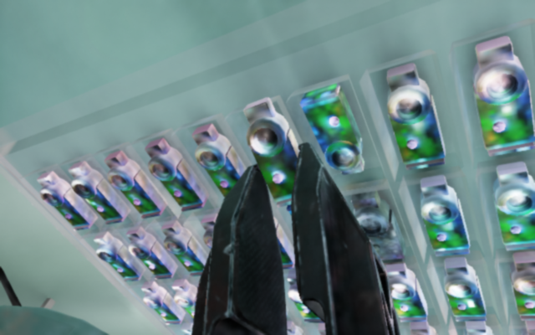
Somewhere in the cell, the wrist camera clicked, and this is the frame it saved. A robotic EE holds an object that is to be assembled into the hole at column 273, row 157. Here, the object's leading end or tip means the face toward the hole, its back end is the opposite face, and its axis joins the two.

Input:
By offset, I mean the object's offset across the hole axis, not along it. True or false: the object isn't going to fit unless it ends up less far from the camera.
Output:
False
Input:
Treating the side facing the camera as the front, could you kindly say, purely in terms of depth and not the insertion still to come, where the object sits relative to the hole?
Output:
In front of it
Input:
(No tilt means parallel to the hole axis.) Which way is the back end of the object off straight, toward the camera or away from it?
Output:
Toward the camera, by 15.2°.
